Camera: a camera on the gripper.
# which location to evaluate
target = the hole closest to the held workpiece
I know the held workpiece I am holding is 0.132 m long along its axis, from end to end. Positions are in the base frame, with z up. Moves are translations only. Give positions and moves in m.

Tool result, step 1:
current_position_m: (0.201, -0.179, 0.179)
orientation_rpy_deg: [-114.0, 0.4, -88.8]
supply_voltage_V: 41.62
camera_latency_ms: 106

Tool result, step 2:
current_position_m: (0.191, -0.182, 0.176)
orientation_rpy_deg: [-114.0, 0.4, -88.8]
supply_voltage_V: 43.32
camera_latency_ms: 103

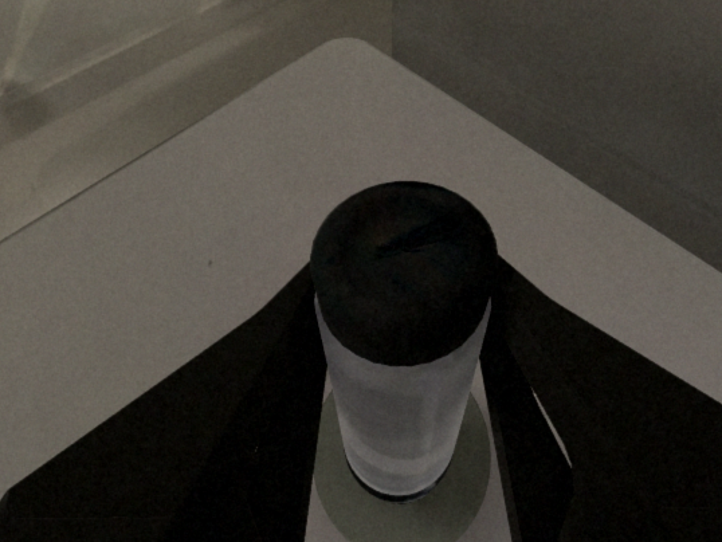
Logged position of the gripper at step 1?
(0.201, -0.179, 0.179)
